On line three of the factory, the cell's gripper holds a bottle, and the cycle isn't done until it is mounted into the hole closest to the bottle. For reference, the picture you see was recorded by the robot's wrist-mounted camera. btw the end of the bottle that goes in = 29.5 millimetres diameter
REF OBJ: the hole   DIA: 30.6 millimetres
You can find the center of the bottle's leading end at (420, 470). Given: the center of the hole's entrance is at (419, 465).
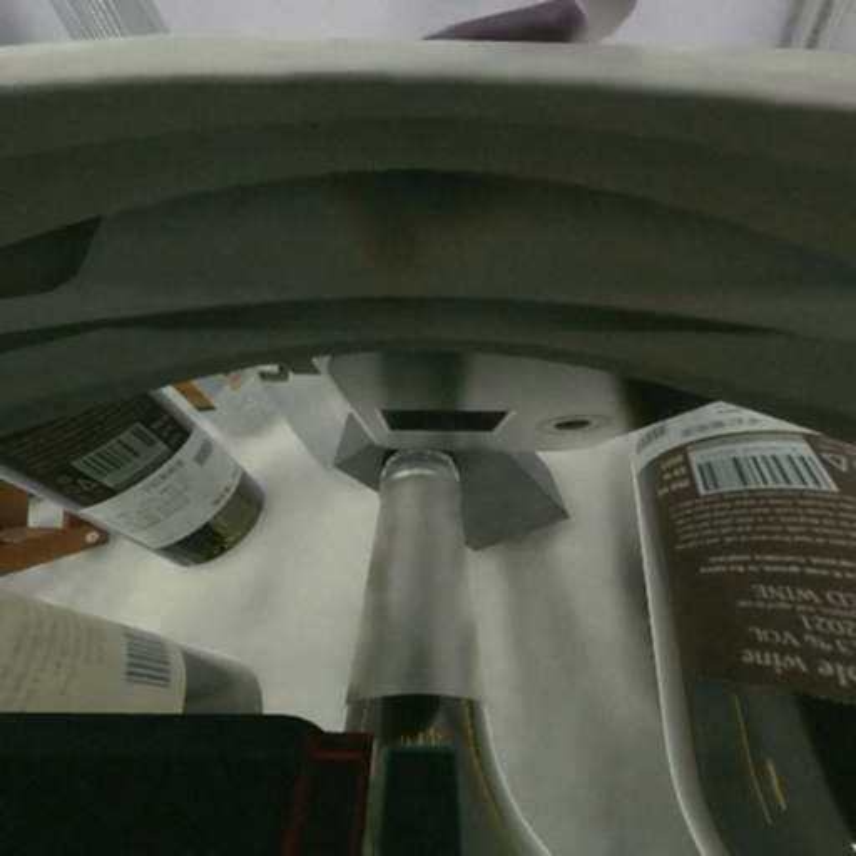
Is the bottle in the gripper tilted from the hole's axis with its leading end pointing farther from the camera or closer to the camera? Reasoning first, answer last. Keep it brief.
If it were straight, the bottle would be seen about 51° from end-on
It's seen about 46° from end-on
Its rear end leans 51 - 46 = 5° closer to the camera, so its leading end points farther from the camera
Final answer: farther
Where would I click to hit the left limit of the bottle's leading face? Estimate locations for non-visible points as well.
(385, 470)
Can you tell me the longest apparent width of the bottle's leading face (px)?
69
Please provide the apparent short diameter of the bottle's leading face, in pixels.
49
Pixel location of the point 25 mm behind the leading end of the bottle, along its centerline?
(419, 526)
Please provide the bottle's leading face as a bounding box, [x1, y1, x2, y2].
[385, 444, 454, 493]
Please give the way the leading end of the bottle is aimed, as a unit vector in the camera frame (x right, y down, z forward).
[-0.01, -0.61, 0.79]
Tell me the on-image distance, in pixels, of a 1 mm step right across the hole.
2.5
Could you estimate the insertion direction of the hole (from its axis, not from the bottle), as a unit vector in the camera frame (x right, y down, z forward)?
[-0.02, -0.67, 0.74]
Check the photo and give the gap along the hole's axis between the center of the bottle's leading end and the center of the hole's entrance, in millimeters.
2.9
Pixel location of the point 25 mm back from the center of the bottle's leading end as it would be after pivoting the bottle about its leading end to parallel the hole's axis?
(420, 530)
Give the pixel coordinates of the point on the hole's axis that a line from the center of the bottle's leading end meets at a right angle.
(419, 471)
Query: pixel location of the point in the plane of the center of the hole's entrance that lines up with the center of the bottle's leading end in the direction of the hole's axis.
(420, 465)
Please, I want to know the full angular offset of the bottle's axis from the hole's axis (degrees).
5
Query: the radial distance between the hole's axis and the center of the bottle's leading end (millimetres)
0.3
